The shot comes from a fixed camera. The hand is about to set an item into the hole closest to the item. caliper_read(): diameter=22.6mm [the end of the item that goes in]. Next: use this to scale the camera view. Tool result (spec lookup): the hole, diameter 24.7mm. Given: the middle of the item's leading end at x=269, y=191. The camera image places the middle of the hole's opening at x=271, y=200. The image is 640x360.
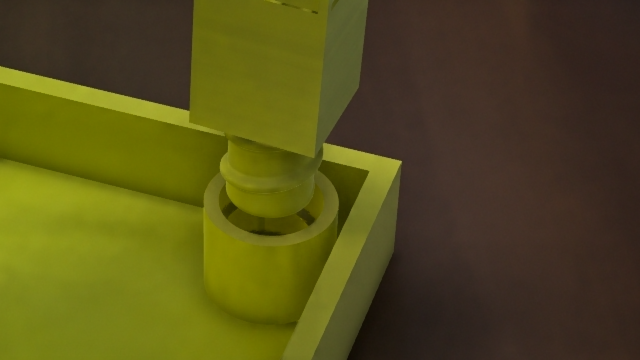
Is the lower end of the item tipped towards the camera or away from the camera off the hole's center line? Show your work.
If it were straight, the item would be seen about 49° from end-on
It's seen about 51° from end-on
Its back end leans 51 - 49 = 2° away from the camera, so its lower end points towards the camera
=> Towards

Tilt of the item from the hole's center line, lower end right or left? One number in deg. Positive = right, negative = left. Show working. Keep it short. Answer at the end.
Lower end at x=269, y=191
50 mm back along its center line: x=283, y=12
If it were straight, that would be at x=274, y=17
The difference has a component of 8.4 px right
At about 4.6 px/mm, that's 8.4 / 4.6 = 1.8 mm
Its back end leans asin(1.8 / 50) = 2° that way, so its lower end points left
=> -2

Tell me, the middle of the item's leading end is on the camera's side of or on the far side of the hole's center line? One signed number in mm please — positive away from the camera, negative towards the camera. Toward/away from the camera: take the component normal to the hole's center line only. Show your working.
Lower end at x=269, y=191, hole at x=271, y=200
Gap along the axis ≈ 3.0 mm
Pushed straight in, it lands at x=269, y=201
Its miss has a component of 0.7 px towards the camera
Scale that way ≈ 2.8 px/mm
Offset = 0.7 / 2.8 = 0.2 mm
=> -0.2

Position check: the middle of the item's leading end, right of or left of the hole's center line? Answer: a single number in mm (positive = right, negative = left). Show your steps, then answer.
Lower end at x=269, y=191, hole at x=271, y=200
Gap along the axis ≈ 3.0 mm
Pushed straight in, it lands at x=269, y=201
Its miss has a component of 1.7 px left
Scale that way ≈ 4.24 px/mm
Offset = 1.7 / 4.24 = 0.4 mm
=> -0.4
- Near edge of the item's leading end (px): x=269, y=219
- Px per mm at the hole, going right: 4.2
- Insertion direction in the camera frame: [-0.04, 0.76, 0.65]
